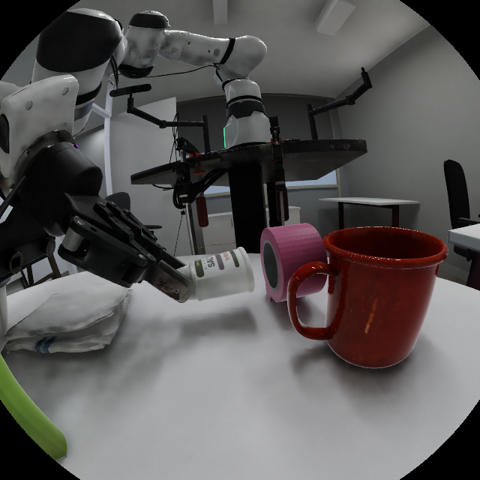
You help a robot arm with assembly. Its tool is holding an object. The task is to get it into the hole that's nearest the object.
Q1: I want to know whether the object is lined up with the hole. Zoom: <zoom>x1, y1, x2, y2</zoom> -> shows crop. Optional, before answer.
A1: <zoom>170, 220, 310, 360</zoom>
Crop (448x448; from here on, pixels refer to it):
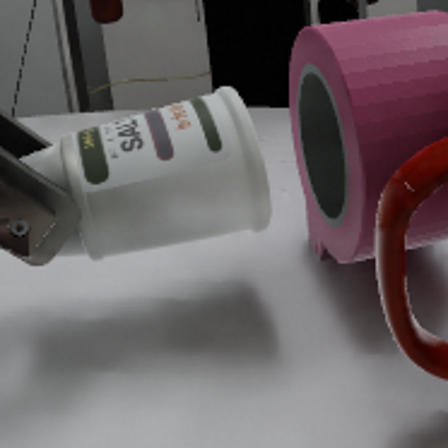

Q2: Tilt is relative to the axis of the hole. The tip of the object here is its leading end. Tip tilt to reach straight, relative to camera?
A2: 2° toward the camera.

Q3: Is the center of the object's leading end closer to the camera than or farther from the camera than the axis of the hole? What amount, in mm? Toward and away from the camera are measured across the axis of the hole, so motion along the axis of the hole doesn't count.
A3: Hard to tell from this view: probably between 4.0 mm closer and 8.0 mm farther. I'd look again from closer, or from another side.

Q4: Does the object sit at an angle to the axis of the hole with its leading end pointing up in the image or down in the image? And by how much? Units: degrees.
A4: 6 deg up

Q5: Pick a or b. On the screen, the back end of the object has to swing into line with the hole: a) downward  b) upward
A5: b

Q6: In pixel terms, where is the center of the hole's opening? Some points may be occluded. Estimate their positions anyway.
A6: (320, 146)

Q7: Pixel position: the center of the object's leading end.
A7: (247, 157)

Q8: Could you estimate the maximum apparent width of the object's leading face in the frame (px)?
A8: 149

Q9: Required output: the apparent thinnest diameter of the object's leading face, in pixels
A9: 29

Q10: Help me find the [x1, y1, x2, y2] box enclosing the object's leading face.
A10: [225, 85, 273, 229]

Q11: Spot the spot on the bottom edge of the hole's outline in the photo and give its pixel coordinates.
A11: (332, 219)

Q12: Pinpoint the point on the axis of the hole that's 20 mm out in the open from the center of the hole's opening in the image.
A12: (256, 156)

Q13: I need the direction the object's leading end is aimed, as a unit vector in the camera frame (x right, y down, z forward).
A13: [0.95, -0.23, 0.19]

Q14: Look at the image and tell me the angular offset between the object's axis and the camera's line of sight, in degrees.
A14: 79

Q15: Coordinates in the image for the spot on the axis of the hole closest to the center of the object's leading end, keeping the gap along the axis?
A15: (247, 158)

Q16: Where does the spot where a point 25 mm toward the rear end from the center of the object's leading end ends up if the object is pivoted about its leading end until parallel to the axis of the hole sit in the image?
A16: (164, 170)

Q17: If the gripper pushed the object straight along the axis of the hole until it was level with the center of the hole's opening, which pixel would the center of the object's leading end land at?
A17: (320, 145)
